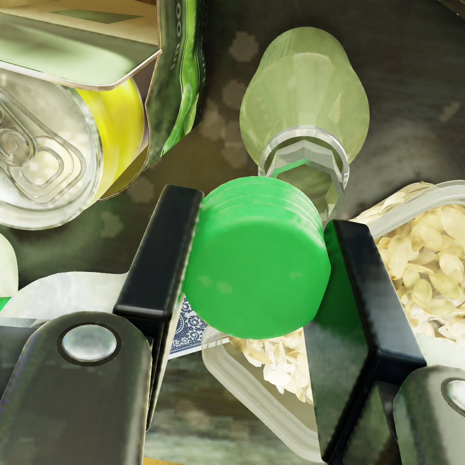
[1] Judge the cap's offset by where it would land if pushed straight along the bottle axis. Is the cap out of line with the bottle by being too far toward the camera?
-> Yes

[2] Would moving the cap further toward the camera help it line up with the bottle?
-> No

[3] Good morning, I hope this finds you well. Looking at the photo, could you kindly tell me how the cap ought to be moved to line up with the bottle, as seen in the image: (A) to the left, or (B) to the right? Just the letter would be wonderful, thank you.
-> B

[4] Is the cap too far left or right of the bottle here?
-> left

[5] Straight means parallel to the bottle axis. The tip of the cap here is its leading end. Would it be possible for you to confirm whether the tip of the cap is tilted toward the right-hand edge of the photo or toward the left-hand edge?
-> It is tilted toward the left-hand edge.
